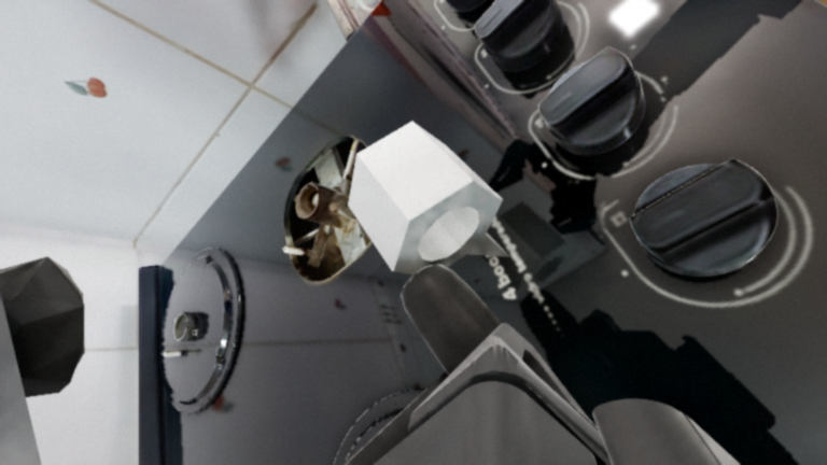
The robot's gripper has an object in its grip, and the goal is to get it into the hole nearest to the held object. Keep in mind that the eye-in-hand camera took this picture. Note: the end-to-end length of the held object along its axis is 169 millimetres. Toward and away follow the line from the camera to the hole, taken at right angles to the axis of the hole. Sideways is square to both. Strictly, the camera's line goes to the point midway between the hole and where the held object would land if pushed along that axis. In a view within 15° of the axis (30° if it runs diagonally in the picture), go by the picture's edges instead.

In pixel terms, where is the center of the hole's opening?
(449, 235)
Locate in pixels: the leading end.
(418, 276)
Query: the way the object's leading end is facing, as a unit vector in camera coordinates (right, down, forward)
[-0.59, -0.71, 0.38]
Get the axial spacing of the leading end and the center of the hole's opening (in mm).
3.9 mm
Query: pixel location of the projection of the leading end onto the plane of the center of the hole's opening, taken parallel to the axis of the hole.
(413, 269)
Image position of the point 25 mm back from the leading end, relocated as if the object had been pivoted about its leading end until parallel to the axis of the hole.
(454, 326)
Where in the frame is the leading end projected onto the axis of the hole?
(455, 241)
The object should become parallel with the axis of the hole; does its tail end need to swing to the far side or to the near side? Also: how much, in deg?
Near side, 11 deg
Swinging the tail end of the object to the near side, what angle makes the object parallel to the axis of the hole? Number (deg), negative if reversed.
11
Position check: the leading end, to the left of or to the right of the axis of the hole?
Left
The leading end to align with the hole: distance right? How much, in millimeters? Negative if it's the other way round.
19.8
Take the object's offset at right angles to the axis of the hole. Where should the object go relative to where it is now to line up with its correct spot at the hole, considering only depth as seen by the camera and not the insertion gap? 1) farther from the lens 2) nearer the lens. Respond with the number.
2
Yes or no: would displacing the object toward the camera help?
Yes
